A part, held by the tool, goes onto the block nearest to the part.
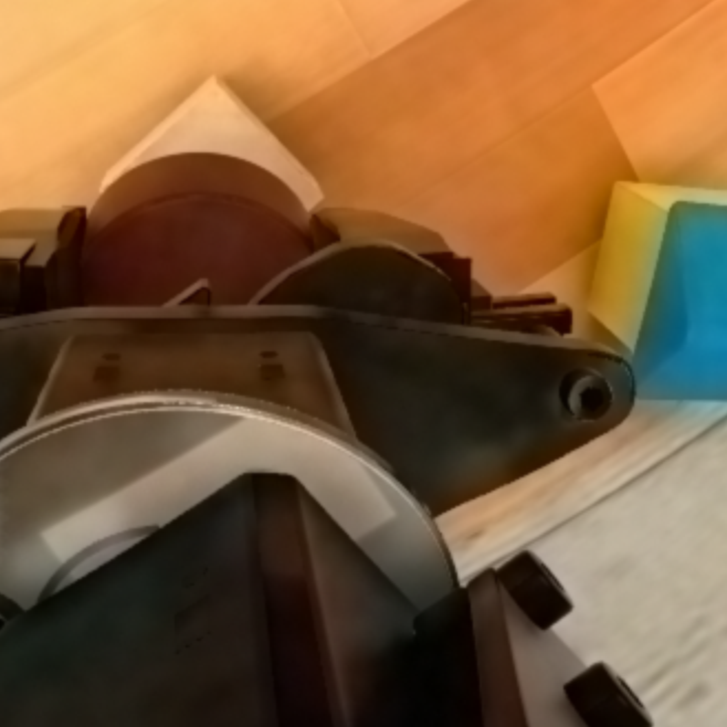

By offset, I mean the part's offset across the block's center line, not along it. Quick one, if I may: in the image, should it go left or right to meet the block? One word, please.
right

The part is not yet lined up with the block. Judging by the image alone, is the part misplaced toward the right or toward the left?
Toward the left

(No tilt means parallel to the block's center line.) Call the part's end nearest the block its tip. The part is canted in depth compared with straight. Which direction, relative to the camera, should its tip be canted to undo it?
Away from the camera

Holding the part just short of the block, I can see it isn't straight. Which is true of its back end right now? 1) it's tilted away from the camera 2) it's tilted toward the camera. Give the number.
1

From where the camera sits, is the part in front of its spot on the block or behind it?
behind

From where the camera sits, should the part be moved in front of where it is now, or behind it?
in front

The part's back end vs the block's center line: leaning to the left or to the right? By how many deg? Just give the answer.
Left, 1°

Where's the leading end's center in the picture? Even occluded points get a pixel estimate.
(198, 247)

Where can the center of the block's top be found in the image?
(212, 195)

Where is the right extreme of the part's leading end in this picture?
(314, 241)

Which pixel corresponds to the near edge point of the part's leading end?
(191, 148)

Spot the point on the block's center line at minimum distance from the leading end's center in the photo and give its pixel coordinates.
(213, 208)

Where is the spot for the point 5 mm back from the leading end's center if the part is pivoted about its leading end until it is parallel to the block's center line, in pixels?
(198, 255)

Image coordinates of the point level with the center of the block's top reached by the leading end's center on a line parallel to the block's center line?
(198, 231)
